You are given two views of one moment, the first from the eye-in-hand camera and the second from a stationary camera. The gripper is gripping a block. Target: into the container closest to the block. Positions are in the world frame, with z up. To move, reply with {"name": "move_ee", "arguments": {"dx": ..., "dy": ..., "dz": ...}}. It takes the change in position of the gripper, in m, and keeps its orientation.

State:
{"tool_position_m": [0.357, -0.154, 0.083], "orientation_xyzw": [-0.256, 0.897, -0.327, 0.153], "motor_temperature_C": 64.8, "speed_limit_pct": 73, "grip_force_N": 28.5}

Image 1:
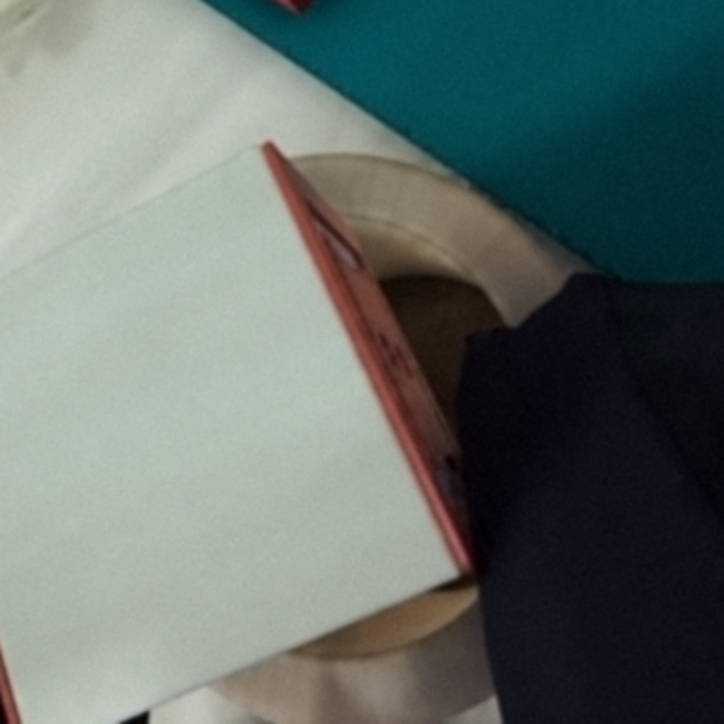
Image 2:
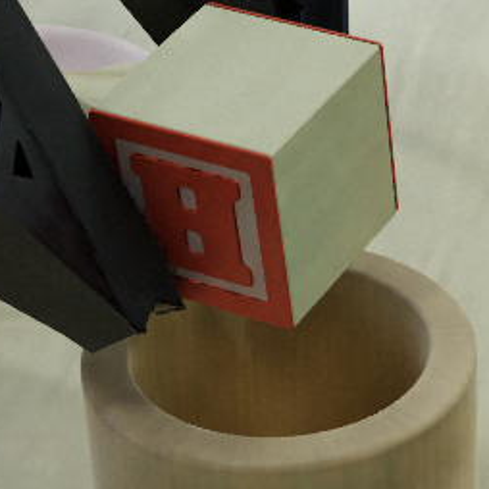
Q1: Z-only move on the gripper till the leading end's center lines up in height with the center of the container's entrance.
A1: {"name": "move_ee", "arguments": {"dx": 0.000, "dy": 0.000, "dz": -0.017}}
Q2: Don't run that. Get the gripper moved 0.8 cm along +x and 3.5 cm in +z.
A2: {"name": "move_ee", "arguments": {"dx": 0.008, "dy": 0.000, "dz": 0.035}}
